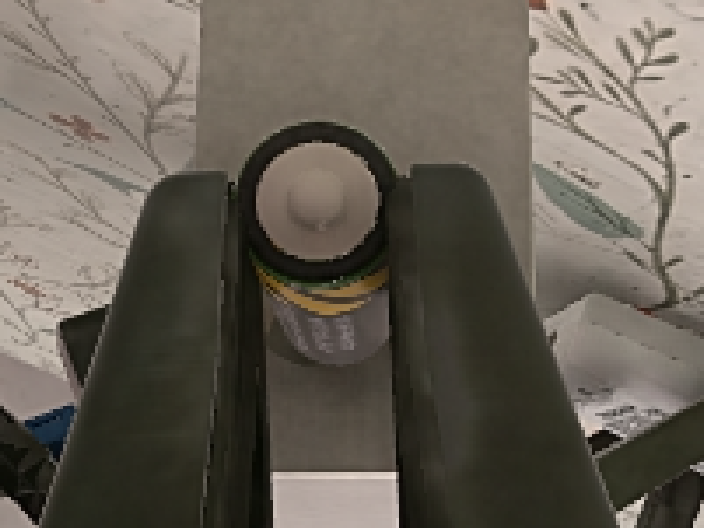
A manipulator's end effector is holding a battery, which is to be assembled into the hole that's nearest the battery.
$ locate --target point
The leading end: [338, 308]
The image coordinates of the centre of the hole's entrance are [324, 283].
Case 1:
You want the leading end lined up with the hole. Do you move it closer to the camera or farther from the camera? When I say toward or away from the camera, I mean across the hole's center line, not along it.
Farther
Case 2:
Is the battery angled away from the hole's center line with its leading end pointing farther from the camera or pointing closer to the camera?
Farther
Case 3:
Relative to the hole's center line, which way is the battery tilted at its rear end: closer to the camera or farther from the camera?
Closer
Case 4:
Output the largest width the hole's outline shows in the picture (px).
174 px
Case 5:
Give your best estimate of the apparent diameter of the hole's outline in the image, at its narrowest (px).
165 px
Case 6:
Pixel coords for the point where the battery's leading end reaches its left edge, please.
[280, 317]
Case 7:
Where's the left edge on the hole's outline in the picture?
[238, 297]
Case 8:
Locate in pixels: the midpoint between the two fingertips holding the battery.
[321, 245]
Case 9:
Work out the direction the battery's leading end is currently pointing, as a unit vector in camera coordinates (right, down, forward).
[-0.01, 0.18, 0.98]
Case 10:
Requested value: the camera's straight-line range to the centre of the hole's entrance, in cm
13.4 cm
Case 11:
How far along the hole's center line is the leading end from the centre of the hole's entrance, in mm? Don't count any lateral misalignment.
1.2 mm
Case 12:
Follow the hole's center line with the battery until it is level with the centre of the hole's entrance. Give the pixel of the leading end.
[339, 311]
